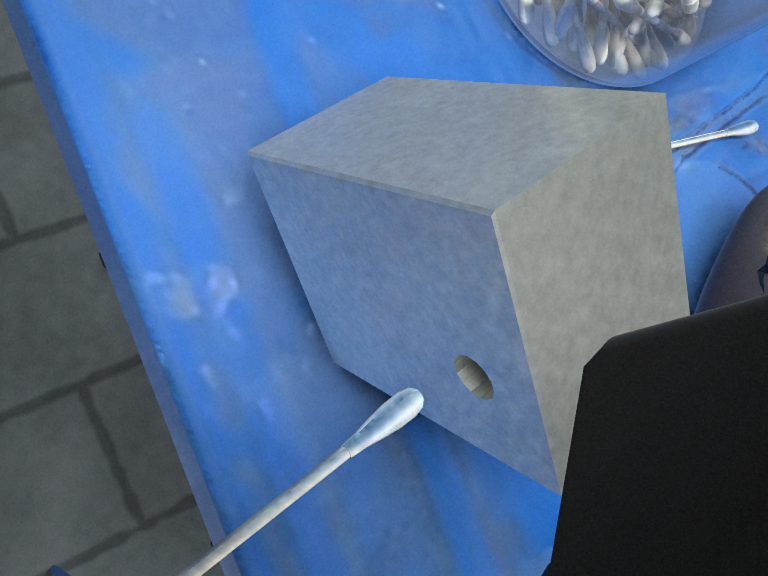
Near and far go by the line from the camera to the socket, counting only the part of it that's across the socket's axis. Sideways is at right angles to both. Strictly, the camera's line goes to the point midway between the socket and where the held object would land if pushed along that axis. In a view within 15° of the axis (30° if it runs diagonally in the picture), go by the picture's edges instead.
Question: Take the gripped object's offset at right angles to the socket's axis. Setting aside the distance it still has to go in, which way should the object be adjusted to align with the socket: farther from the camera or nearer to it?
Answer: Farther
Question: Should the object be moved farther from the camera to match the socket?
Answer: Yes
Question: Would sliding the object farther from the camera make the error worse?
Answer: No
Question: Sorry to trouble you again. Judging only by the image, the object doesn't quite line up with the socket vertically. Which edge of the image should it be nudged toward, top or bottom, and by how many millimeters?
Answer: Bottom, 3.2 mm
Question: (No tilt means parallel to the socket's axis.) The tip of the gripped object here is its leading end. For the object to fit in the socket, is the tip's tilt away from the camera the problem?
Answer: Yes
